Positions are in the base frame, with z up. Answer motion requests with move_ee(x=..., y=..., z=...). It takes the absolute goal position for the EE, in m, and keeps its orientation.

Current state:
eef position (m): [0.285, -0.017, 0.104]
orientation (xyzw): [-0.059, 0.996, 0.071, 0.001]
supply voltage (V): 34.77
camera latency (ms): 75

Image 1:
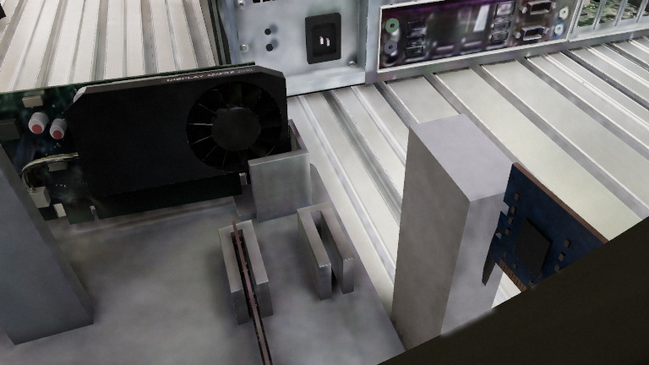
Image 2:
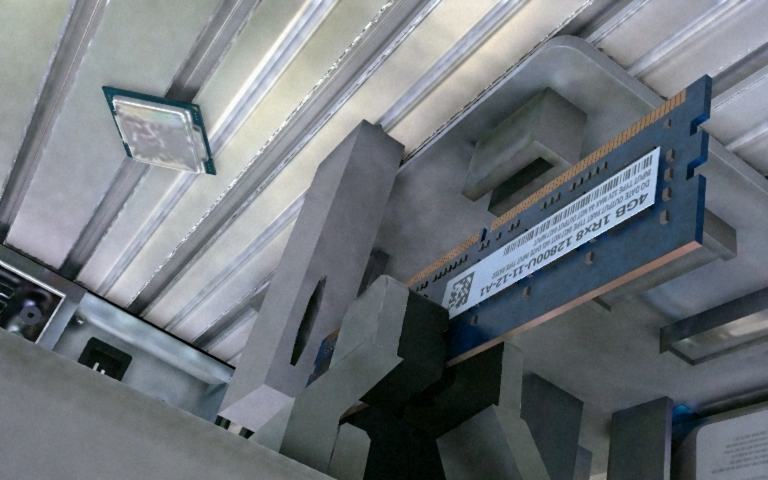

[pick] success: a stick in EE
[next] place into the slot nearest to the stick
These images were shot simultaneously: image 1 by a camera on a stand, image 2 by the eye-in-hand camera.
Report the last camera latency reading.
75 ms
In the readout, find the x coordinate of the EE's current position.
0.285
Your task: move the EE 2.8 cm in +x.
move_ee(x=0.313, y=-0.017, z=0.104)
